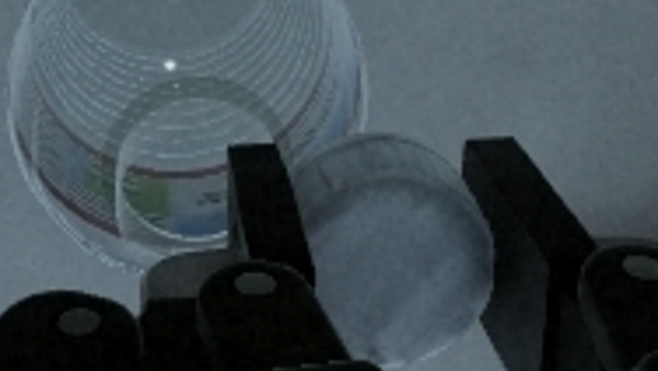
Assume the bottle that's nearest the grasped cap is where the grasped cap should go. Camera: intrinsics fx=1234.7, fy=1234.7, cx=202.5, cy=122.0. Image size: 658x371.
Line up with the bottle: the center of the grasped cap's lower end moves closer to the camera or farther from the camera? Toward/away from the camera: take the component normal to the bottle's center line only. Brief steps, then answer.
Leading end at (370, 227), bottle at (198, 173)
Gap along the axis ≈ 18.4 mm
Pushed straight on, it lands at (348, 177)
Its miss has a component of 45.8 px farther from the camera
Scale that way ≈ 6.09 px/mm
Offset = 45.8 / 6.09 = 7.5 mm
So: closer
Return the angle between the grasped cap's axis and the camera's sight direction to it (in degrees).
28
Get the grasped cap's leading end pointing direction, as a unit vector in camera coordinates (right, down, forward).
[-0.05, -0.35, 0.93]
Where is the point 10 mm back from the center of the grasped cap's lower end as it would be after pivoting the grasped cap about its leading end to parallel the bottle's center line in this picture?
(385, 259)
